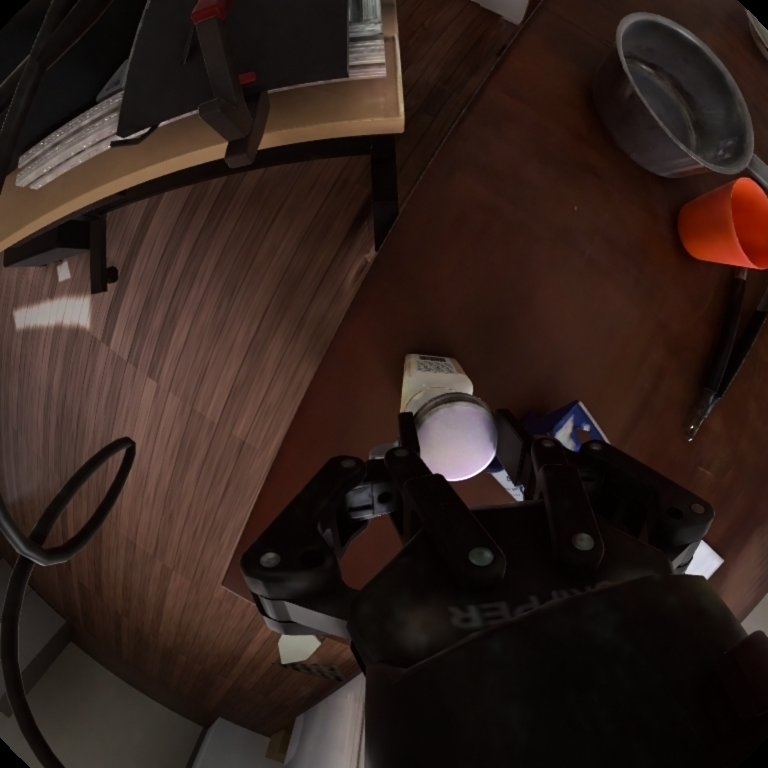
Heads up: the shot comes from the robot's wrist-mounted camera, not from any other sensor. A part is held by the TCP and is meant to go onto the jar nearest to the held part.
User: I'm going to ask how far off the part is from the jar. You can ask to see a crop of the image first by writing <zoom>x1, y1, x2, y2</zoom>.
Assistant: <zoom>370, 330, 550, 510</zoom>
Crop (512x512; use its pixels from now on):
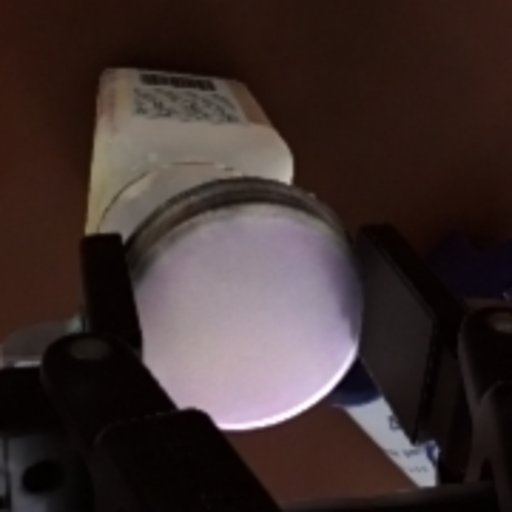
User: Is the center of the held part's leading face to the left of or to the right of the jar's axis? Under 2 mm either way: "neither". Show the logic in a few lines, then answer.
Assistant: Leading end at [235, 295], jar at [195, 274]
Gap along the axis ≈ 16.6 mm
Pushed straight on, it lands at [225, 262]
Its miss has a component of 31.8 px right
Scale that way ≈ 5.31 px/mm
Offset = 31.8 / 5.31 = 6.0 mm
Answer: right
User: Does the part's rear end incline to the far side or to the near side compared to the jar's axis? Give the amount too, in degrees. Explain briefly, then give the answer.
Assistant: Leading end at [235, 295]
10 mm back along its center line: [245, 323]
If it were straight, that would be at [242, 318]
The difference has a component of 6.0 px to the far side
At about 5.54 px/mm, that's 6.0 / 5.54 = 1.1 mm
Its rear end leans asin(1.1 / 10) = 6° that way, so its leading end points to the near side
Answer: 6° to the far side
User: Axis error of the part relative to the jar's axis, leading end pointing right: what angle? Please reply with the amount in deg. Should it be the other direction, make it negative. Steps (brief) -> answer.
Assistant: Leading end at [235, 295]
10 mm back along its center line: [245, 323]
If it were straight, that would be at [242, 318]
The difference has a component of 2.5 px right
At about 6.1 px/mm, that's 2.5 / 6.1 = 0.4 mm
Its rear end leans asin(0.4 / 10) = 2° that way, so its leading end points left
Answer: -2
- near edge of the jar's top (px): [168, 178]
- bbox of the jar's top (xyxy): [92, 175, 296, 366]
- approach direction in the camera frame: [0.06, -0.24, 0.97]
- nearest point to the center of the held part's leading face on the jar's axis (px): [202, 308]
